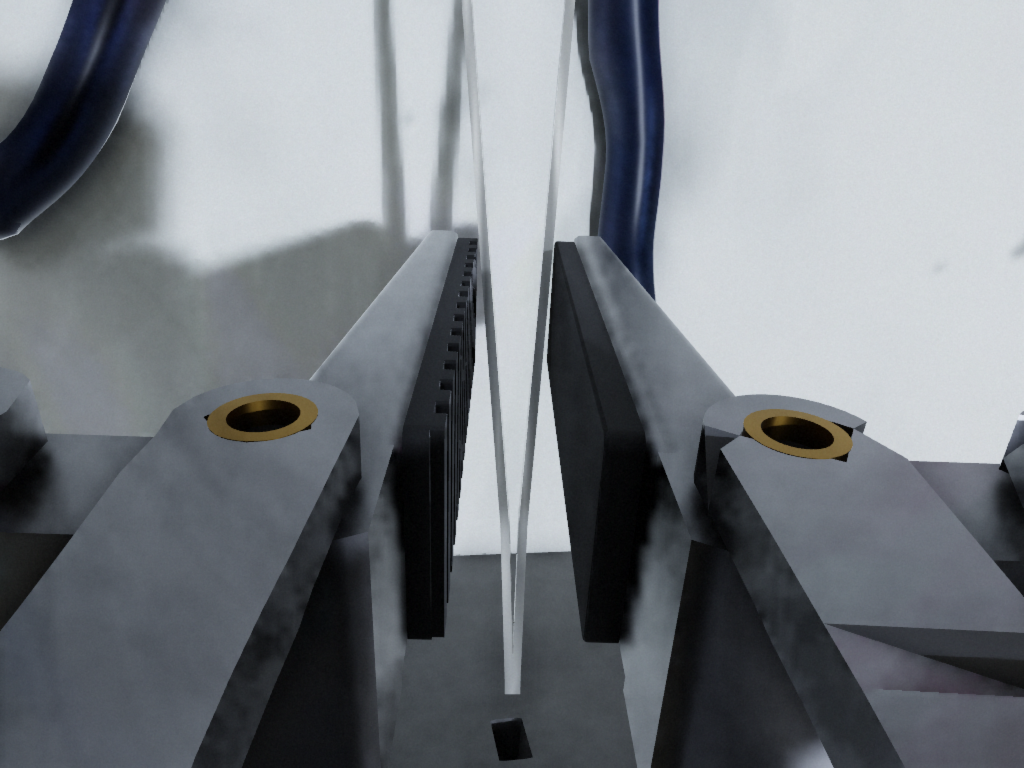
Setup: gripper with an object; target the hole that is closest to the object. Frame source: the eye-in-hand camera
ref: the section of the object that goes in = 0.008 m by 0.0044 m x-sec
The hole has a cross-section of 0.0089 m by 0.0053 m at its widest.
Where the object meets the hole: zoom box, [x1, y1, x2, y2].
[350, 408, 710, 768]
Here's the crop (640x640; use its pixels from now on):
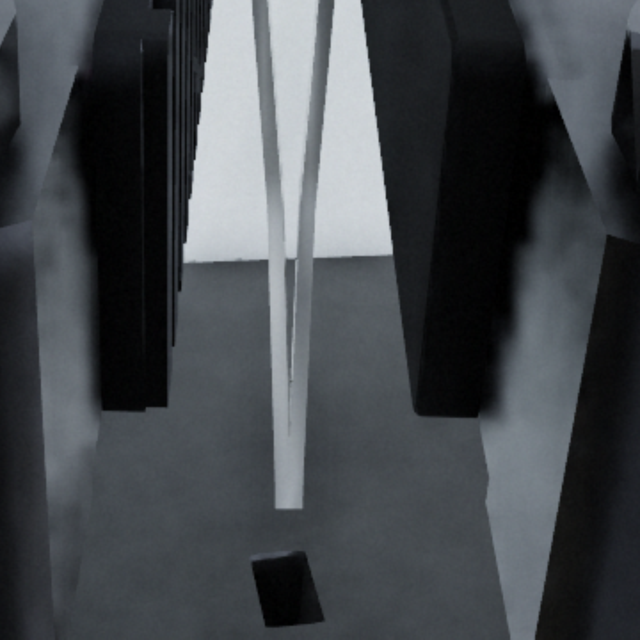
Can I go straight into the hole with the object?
No. Tilt the object's back end 4° right and 5° to the near side, pivoting on its leading end. Turn it 12° counterclockwise, as seen from its back end. Move the object 9.0 mm to the near side. Then slide it straight in.
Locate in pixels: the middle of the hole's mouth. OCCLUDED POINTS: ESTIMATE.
[285, 587]
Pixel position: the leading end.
[288, 490]
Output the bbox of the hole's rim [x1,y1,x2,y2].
[248, 549, 325, 628]
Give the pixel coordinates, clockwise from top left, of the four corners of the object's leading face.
[275, 469], [302, 470], [302, 511], [274, 511]
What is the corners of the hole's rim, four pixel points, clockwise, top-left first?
[248, 554], [304, 549], [325, 622], [265, 628]
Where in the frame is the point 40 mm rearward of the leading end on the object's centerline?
[291, 89]
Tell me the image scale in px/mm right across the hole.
11.1
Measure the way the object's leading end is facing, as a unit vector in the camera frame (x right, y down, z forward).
[-0.01, 0.99, 0.17]
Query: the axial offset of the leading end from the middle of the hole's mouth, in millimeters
3.2 mm
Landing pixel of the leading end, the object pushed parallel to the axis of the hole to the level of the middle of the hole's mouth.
[286, 518]
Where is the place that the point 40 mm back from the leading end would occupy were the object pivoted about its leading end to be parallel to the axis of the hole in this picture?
[318, 103]
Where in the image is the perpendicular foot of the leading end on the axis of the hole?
[288, 557]
